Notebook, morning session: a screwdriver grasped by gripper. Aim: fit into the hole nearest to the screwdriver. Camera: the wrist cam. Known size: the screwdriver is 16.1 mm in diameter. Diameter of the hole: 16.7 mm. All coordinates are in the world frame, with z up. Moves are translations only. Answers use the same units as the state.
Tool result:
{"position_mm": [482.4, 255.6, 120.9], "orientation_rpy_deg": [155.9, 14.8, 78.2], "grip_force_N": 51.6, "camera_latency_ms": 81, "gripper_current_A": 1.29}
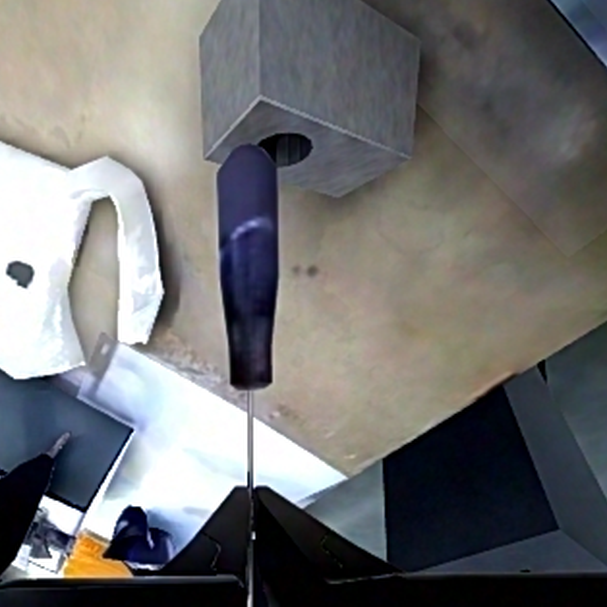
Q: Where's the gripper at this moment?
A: [482.4, 255.6, 120.9]
